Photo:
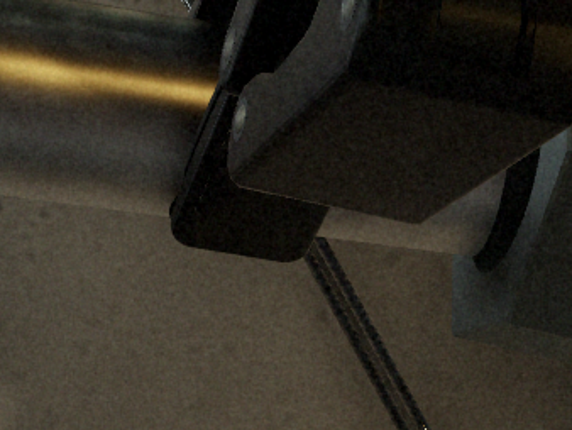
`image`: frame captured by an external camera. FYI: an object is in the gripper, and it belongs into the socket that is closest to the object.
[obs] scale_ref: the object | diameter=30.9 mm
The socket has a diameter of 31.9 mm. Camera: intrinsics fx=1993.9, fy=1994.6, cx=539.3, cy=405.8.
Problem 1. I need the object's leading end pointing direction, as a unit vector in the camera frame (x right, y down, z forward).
[0.95, 0.10, 0.28]
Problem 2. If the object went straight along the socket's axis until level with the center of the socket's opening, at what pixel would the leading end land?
[505, 167]
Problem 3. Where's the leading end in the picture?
[484, 161]
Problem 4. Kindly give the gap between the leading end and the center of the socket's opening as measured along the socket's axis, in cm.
0.4
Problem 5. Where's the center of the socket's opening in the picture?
[505, 177]
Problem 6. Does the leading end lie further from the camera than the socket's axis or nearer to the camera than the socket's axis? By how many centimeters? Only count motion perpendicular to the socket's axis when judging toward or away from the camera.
0.1 cm further
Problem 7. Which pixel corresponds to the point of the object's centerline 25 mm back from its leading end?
[333, 140]
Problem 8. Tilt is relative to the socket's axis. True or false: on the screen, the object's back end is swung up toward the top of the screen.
False
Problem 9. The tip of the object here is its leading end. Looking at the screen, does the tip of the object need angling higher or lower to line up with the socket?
Lower
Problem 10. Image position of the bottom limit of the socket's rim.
[481, 272]
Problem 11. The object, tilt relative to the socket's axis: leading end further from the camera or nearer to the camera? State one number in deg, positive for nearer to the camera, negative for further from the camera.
2
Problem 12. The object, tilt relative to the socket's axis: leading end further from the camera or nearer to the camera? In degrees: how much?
2° nearer
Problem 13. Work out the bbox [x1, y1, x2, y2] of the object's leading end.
[459, 66, 511, 256]
